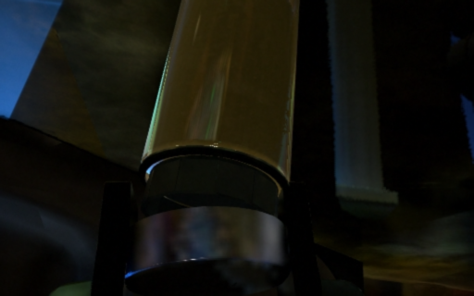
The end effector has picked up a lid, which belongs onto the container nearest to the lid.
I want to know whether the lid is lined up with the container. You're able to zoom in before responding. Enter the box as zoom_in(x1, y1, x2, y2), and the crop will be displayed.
zoom_in(90, 16, 370, 296)
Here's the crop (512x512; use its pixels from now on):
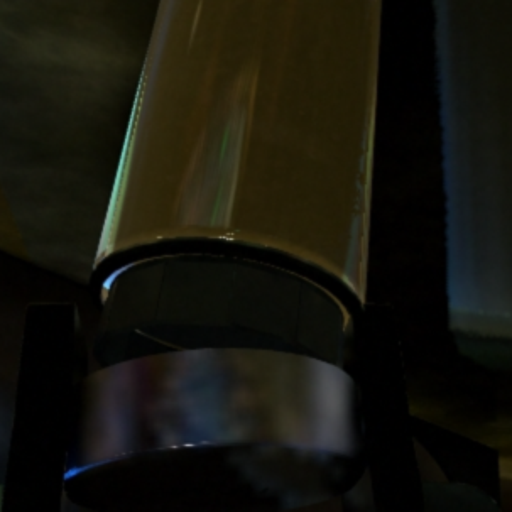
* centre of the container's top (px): [217, 373]
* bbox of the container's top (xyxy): [93, 319, 341, 415]
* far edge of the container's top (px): [211, 412]
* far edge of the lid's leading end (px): [206, 444]
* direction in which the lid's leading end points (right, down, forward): [-0.06, -0.87, 0.50]
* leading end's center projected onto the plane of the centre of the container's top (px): [216, 377]
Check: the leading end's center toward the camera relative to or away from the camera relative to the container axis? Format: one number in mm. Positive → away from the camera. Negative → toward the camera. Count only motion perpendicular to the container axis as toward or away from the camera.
1.9
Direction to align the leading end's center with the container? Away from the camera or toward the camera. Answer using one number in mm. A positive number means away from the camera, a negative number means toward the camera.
-1.9
